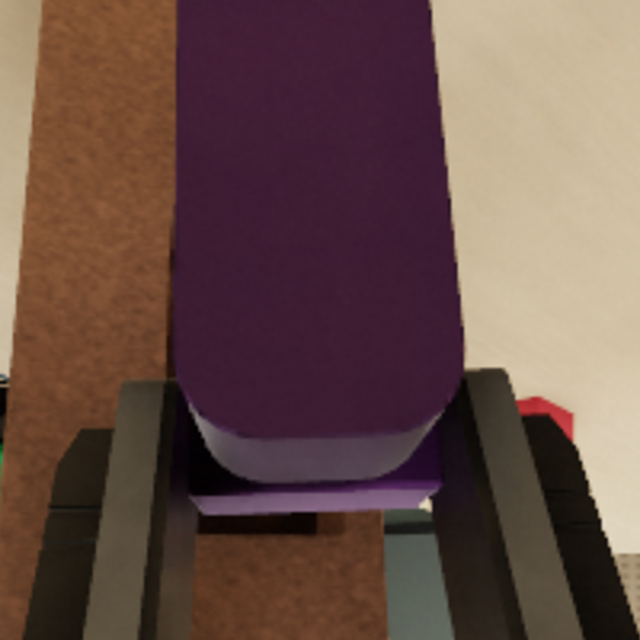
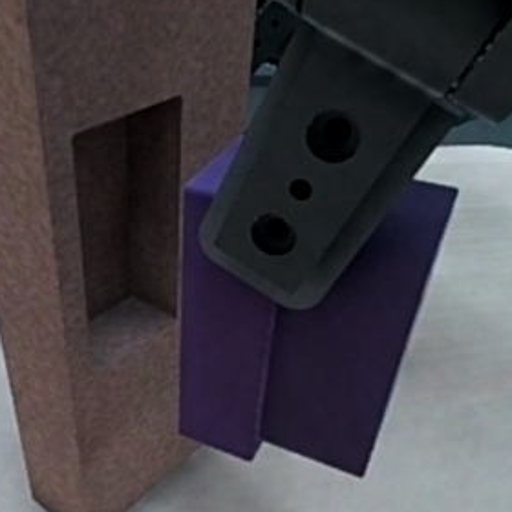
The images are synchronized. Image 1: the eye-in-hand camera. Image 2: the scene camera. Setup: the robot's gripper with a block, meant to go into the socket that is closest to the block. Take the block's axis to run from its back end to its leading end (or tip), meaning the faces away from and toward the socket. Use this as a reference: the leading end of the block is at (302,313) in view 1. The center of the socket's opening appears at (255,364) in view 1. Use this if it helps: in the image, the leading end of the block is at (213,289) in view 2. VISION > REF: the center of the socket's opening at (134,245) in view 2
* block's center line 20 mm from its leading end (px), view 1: (306,251)
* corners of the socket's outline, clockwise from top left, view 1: (170,204), (334,223), (345,536), (160,534)
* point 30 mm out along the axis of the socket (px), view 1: (295,300)
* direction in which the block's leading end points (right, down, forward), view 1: [0.00, 0.27, 0.96]
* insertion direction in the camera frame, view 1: [-0.24, 0.26, 0.94]
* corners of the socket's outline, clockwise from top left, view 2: (70,134), (182,93), (177,320), (92,378)
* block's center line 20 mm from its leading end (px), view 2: (303,316)
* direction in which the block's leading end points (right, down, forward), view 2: [-0.88, -0.30, 0.38]
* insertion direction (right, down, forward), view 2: [-0.74, -0.42, 0.53]
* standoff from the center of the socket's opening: 25.6 mm
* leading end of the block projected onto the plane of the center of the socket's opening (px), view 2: (127,249)
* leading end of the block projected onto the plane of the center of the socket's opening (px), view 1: (267,365)

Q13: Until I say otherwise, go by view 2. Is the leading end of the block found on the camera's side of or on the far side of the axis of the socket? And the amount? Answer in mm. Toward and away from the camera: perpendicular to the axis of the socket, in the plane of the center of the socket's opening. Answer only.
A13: 1.8 mm to the camera's side

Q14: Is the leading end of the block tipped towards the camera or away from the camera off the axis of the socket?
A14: towards

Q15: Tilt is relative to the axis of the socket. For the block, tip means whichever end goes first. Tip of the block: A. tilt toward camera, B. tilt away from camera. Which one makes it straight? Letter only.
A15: B

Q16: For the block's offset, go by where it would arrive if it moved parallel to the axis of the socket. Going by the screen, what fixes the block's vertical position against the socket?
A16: Bring it higher

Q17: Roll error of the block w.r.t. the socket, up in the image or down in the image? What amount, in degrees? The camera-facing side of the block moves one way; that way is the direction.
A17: 1.0° down

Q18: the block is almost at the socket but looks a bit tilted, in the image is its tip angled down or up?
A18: its tip is angled down.
